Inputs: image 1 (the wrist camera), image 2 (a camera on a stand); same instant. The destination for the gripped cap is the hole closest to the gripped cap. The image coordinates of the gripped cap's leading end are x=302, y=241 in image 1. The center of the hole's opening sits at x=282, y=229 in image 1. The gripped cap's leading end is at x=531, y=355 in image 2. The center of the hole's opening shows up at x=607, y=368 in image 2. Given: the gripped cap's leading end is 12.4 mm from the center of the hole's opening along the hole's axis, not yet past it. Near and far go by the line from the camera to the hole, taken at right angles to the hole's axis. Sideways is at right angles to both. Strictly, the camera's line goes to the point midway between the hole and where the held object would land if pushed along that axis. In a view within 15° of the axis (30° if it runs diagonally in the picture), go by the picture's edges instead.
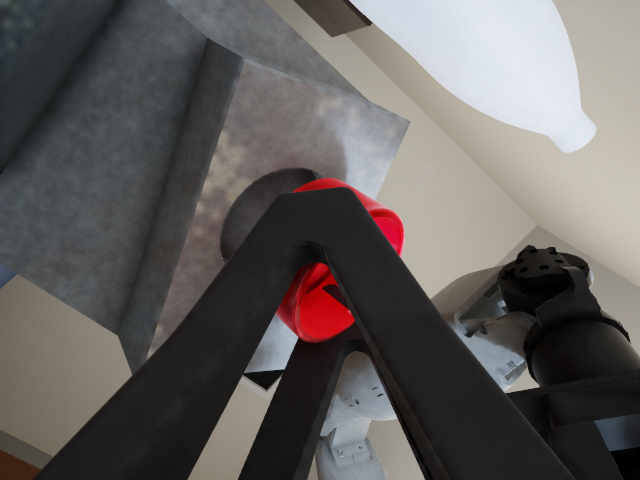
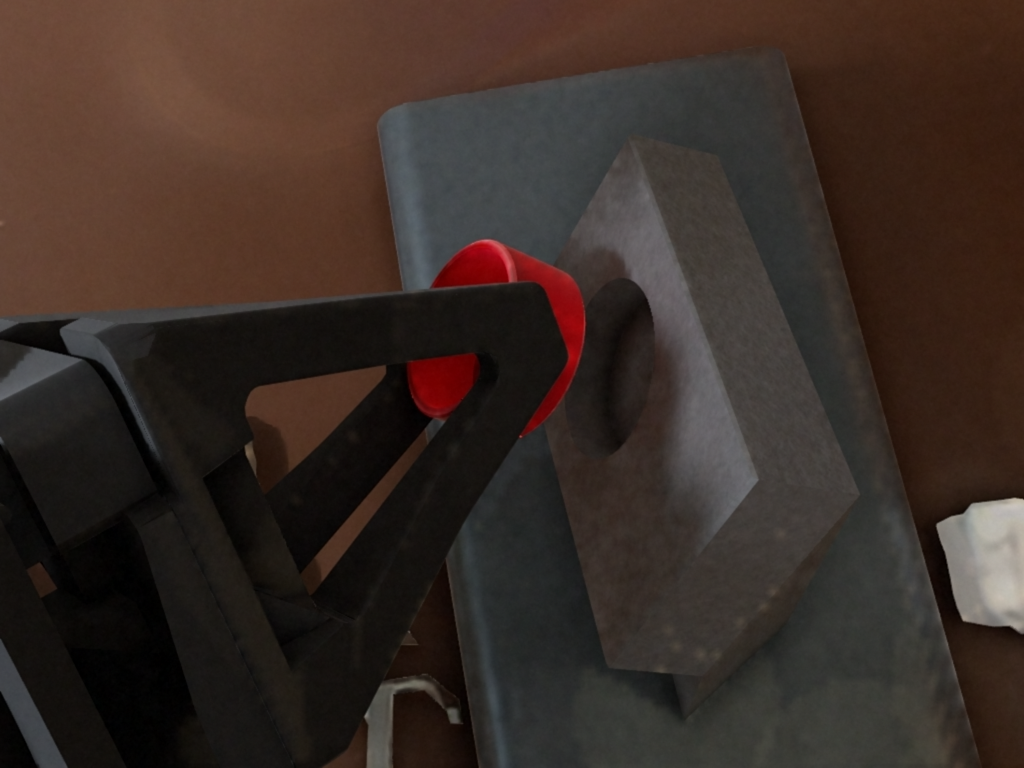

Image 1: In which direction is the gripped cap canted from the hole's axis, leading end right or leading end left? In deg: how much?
6° left
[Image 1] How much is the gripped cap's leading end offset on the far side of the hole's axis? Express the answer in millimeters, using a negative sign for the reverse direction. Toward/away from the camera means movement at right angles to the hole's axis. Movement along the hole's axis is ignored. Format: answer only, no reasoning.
-4.4
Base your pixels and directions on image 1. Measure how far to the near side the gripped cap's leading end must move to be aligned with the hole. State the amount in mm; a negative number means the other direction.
-4.4
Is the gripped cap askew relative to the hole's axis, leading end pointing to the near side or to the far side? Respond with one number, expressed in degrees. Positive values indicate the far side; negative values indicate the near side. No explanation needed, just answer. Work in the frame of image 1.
-10
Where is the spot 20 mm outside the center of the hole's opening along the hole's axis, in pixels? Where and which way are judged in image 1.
x=326, y=274
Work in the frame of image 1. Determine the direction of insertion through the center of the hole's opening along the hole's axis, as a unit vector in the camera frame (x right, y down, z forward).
[-0.52, -0.49, 0.70]
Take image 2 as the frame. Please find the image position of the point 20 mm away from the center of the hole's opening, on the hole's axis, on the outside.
x=502, y=349
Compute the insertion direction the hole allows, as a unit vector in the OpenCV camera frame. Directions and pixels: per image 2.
[0.90, 0.15, 0.41]
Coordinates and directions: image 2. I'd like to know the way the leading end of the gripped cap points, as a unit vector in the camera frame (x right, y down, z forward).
[0.80, 0.29, 0.53]
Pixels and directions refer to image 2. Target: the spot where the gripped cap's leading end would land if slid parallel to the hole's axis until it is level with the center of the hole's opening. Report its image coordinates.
x=595, y=366
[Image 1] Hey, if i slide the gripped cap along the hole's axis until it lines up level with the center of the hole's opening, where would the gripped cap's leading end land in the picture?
x=276, y=215
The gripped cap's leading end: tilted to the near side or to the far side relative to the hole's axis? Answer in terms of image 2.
Far side
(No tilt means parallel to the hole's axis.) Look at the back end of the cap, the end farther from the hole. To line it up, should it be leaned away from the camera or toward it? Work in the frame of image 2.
Away
